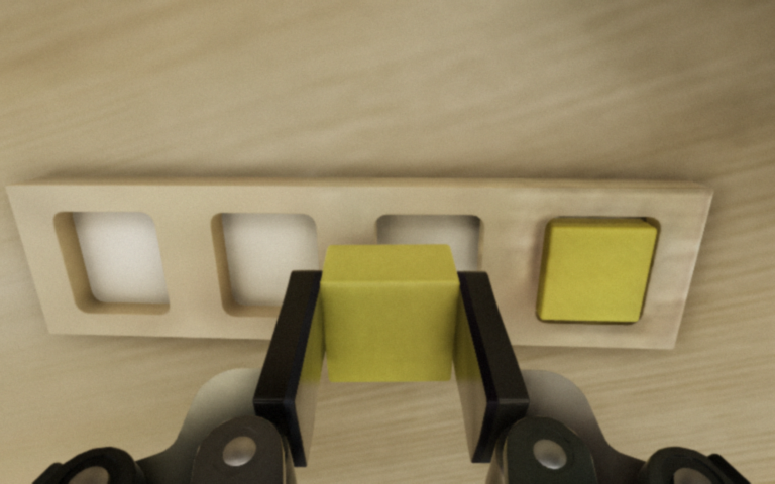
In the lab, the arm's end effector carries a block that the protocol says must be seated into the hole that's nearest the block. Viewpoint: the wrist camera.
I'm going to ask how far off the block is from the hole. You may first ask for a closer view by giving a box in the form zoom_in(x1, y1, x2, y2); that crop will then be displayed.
zoom_in(270, 150, 550, 430)
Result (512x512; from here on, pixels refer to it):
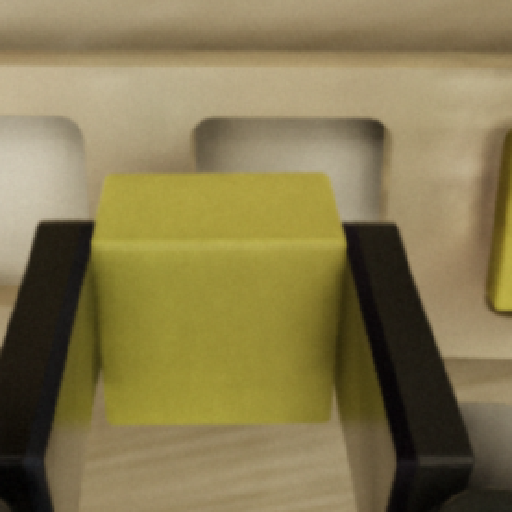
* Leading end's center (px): (217, 260)
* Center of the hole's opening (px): (288, 219)
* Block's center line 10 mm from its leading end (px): (217, 304)
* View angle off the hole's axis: 23°
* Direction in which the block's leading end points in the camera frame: [-0.01, -0.49, 0.87]
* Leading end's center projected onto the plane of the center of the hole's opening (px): (224, 203)
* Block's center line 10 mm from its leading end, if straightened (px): (213, 293)
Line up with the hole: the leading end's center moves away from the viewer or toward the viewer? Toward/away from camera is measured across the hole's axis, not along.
Away
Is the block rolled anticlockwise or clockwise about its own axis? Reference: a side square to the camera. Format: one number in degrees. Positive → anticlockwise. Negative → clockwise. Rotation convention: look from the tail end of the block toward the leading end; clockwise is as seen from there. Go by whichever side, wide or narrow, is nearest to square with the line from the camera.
-1
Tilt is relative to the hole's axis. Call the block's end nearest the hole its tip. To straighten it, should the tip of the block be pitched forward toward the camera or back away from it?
The tip should be pitched back away from the camera.
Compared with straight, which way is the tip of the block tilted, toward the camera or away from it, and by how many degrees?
Toward the camera, 10°
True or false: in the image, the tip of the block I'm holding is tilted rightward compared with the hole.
False
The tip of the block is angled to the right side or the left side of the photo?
It is angled to the left side.
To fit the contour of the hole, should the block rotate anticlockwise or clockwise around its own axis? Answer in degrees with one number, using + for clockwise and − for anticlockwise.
-1
